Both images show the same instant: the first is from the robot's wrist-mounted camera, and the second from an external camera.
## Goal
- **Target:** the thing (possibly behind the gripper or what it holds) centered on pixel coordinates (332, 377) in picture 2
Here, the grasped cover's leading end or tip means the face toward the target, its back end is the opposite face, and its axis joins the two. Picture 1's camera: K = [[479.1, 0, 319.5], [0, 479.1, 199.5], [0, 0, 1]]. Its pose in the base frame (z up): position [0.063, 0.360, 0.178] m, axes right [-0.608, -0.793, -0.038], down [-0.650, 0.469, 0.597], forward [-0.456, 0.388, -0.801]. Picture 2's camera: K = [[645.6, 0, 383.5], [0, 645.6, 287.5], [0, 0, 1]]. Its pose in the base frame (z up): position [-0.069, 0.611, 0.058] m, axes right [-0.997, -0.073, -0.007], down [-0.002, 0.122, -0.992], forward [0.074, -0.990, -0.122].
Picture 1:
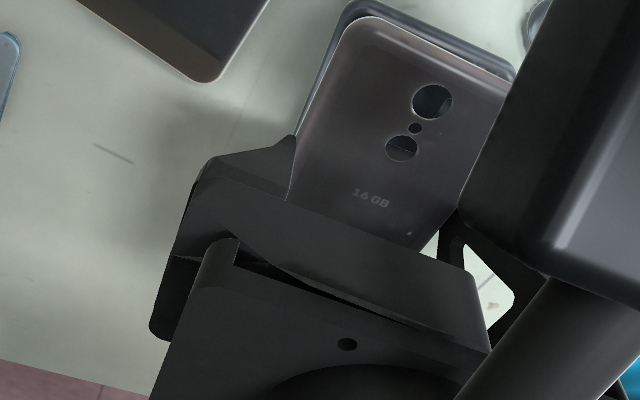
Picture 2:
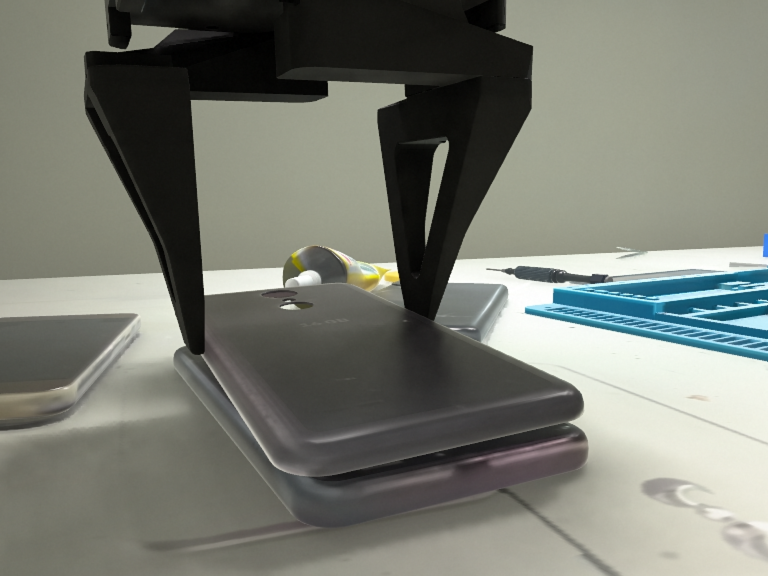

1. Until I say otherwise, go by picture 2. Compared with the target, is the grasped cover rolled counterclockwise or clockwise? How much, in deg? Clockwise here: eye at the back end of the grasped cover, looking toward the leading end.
clockwise, 1.7°
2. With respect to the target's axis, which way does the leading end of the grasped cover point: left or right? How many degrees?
right, 0.5°
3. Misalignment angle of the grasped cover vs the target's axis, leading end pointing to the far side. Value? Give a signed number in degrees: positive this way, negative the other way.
4.8
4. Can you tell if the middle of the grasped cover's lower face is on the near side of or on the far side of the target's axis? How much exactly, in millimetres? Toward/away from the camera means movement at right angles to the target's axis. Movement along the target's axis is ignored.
near side, 1 mm
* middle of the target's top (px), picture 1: (359, 190)
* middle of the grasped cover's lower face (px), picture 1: (357, 204)
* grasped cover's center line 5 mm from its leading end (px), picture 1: (357, 212)
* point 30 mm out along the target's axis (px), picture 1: (361, 236)
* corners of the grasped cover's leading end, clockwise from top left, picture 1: (355, 5), (546, 96), (359, 321), (230, 277)
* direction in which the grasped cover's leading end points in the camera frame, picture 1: [0.10, -0.64, 0.76]
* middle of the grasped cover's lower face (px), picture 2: (331, 348)
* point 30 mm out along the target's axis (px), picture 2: (331, 277)
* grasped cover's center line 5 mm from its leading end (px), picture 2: (331, 331)
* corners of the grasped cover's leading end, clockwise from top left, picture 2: (171, 309), (349, 290), (603, 413), (287, 487)
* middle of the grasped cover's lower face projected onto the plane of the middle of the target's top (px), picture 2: (332, 378)
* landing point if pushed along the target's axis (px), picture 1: (357, 191)
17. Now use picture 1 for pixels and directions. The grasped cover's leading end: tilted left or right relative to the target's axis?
right
